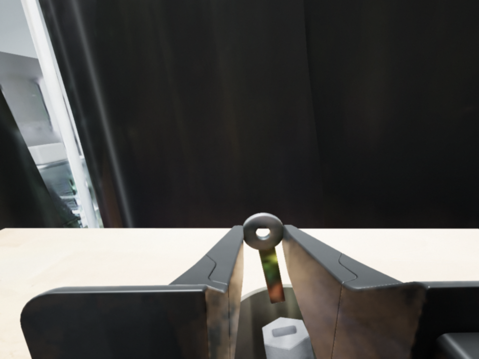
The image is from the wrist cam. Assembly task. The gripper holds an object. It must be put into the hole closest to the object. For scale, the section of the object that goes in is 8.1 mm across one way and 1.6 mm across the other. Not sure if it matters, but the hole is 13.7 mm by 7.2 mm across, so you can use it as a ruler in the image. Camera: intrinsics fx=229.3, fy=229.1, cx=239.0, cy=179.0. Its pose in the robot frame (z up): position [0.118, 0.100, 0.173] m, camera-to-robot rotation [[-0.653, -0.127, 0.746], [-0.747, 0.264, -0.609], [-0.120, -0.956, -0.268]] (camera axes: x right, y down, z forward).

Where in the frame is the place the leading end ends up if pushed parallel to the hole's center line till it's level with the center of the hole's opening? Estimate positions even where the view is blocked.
[285, 336]
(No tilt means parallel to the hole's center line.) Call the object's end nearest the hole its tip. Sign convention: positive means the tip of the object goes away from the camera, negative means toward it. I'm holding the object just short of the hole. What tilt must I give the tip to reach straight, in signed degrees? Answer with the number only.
-23
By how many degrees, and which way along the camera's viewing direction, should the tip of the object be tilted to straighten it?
23° toward the camera
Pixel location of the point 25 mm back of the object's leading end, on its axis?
[270, 266]
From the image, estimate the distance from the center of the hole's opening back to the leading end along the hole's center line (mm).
18.5 mm
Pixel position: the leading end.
[278, 302]
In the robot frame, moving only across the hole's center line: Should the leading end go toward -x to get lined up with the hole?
no
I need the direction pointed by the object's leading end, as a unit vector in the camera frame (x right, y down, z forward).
[0.22, 0.91, 0.36]
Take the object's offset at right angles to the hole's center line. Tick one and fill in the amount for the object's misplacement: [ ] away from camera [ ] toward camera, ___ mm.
Toward camera, 4.7 mm
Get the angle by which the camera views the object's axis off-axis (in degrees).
40 deg
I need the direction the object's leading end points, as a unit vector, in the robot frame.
[0.01, -0.14, -0.99]
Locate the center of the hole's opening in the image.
[284, 331]
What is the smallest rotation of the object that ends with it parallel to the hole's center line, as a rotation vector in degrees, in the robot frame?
[16, 17, -2]
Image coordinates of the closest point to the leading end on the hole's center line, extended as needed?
[277, 297]
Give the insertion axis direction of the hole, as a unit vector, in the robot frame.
[-0.28, 0.14, -0.95]
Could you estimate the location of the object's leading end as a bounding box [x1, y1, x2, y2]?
[270, 300, 285, 304]
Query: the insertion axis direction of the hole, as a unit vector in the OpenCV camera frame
[0.19, 0.98, -0.04]
